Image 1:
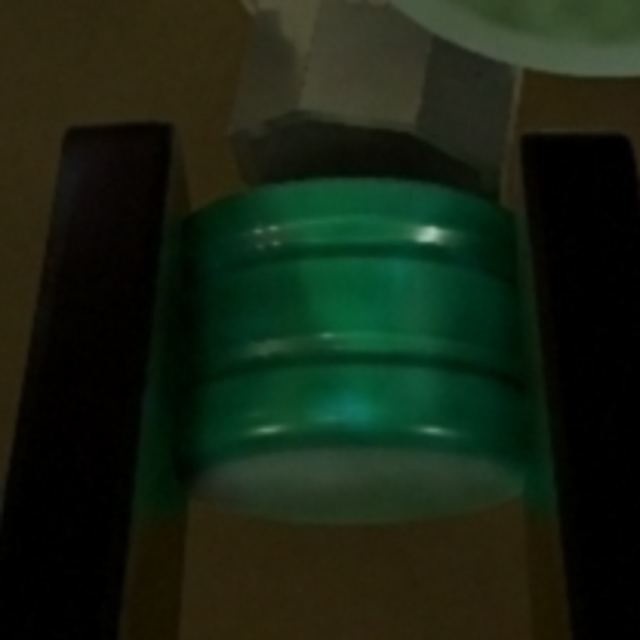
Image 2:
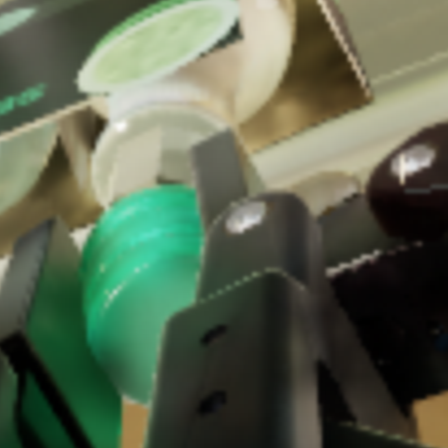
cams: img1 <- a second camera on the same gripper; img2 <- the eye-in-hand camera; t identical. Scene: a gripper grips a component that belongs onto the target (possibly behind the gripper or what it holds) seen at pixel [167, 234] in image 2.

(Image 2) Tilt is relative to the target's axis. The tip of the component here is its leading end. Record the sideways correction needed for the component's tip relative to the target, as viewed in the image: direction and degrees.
Right, 9°
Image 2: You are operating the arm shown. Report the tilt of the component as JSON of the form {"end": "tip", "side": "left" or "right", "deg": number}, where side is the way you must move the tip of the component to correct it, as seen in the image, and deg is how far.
{"end": "tip", "side": "right", "deg": 9}
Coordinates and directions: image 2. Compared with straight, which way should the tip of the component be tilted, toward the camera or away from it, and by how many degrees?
Toward the camera, 4°
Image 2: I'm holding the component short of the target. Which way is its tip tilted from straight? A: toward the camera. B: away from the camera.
B
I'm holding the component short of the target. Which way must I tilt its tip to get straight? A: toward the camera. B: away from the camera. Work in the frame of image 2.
A
